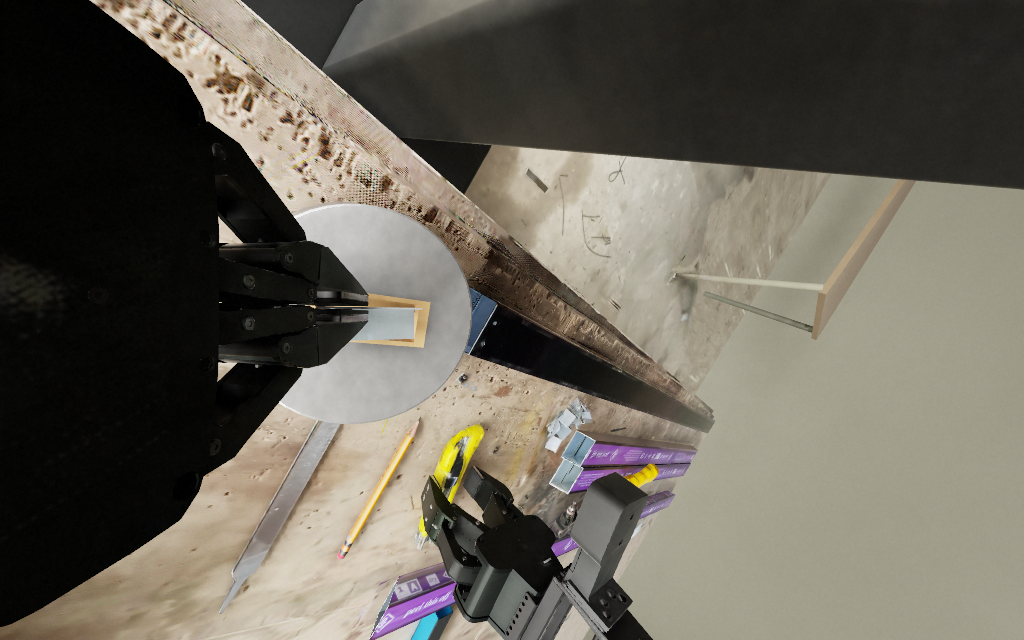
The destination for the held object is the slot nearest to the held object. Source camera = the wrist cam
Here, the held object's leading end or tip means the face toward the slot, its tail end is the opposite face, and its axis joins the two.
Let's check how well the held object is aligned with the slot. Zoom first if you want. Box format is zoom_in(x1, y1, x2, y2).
zoom_in(260, 210, 470, 420)
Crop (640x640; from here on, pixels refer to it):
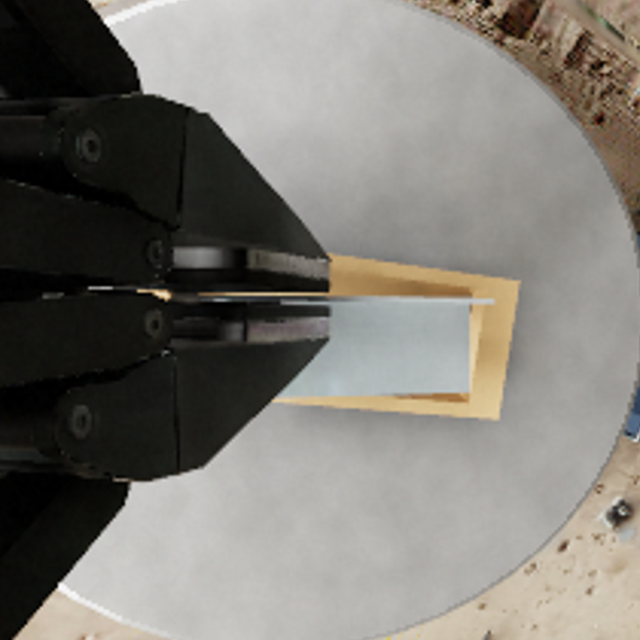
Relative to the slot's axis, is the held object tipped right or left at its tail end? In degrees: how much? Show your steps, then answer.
Leading end at x=330, y=346
10 mm back along its center line: x=338, y=348
If it were straight, that would be at x=335, y=355
The difference has a component of 3.2 px right
At about 6.6 px/mm, that's 3.2 / 6.6 = 0.5 mm
Its tail end leans asin(0.5 / 10) = 3° that way, so its leading end points left
So: 3 degrees right
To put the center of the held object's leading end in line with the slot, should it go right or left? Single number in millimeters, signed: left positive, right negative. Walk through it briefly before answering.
Leading end at x=330, y=346, slot at x=332, y=331
Gap along the axis ≈ 10.6 mm
Pushed straight in, it lands at x=325, y=337
Its miss has a component of 7.5 px left
Scale that way ≈ 5.97 px/mm
Offset = 7.5 / 5.97 = 1.3 mm
So: -1.3
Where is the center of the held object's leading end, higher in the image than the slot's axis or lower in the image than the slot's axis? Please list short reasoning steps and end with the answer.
Leading end at x=330, y=346, slot at x=332, y=331
Gap along the axis ≈ 10.6 mm
Pushed straight in, it lands at x=325, y=337
Its miss has a component of 6.1 px toward the bottom of the picture
Scale that way ≈ 5.45 px/mm
Offset = 6.1 / 5.45 = 1.1 mm
So: Lower
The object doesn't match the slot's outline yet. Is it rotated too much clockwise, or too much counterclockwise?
It's rotated too much counterclockwise.
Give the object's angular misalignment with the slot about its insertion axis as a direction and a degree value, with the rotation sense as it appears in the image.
anticlockwise 7 deg
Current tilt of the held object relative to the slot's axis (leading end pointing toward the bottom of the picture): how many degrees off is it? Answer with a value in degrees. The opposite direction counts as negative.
7
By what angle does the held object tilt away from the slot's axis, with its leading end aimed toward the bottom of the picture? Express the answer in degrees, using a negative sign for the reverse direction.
7
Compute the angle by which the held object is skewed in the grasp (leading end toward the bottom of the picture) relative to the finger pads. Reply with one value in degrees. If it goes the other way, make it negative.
0
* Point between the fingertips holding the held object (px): x=243, y=297
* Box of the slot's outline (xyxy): [157, 247, 486, 403]
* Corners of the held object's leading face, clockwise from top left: x=172, y=294, x=469, y=299, x=468, y=392, x=172, y=400
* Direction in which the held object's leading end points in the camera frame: [-0.50, -0.03, 0.86]
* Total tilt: 7 degrees
